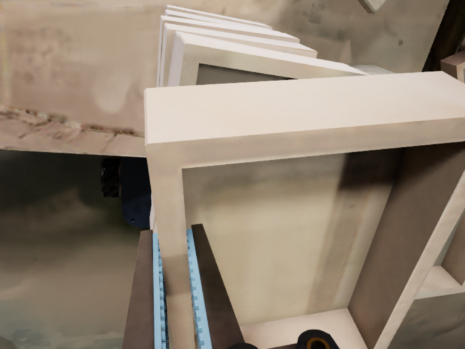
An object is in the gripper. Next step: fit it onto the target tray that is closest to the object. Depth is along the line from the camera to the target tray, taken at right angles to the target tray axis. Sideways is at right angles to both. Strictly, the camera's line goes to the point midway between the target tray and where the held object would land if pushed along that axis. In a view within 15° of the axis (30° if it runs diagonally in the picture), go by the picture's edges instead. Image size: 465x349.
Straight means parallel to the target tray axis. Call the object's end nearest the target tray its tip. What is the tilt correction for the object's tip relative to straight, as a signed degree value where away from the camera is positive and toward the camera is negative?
+7°
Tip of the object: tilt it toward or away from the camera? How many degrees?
Away, 7°
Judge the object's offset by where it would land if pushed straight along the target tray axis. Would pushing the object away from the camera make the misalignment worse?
No
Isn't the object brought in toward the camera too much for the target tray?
Yes
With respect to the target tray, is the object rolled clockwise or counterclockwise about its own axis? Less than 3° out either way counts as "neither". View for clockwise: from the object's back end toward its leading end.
Counterclockwise
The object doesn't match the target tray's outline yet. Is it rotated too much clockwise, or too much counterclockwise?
It's rotated too much counterclockwise.
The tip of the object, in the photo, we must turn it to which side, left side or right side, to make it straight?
left
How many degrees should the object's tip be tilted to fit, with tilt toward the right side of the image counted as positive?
-5°
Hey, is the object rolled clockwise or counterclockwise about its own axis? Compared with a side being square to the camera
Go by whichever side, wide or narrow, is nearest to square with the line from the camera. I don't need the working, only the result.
Clockwise
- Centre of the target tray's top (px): (255, 181)
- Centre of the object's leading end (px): (281, 230)
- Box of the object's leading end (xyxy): [143, 70, 442, 335]
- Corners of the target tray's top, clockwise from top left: (184, 42), (373, 75), (301, 272), (153, 272)
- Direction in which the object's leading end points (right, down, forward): [-0.20, -0.59, 0.78]
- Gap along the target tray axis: 73.1 mm
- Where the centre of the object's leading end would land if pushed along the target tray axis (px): (248, 170)
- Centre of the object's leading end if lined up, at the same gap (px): (290, 244)
